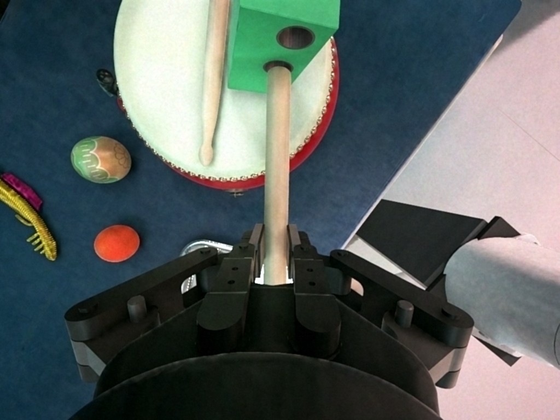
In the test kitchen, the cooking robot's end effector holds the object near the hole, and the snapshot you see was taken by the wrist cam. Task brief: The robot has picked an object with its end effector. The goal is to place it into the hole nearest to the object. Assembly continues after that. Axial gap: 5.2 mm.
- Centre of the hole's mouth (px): [278, 68]

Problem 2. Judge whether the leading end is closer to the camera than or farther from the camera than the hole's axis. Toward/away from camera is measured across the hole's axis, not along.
Closer
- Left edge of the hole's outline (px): [264, 67]
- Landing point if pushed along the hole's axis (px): [279, 62]
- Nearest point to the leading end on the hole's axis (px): [278, 76]
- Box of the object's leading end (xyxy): [268, 64, 290, 77]
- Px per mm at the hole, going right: 1.4
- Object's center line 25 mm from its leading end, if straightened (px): [278, 109]

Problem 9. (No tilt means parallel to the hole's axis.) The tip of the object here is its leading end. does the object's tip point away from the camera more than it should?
yes

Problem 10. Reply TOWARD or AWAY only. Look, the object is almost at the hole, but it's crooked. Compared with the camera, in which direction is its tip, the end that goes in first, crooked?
AWAY
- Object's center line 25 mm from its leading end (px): [278, 107]
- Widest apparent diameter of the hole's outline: 27 px
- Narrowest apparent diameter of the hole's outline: 13 px
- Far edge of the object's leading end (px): [279, 77]
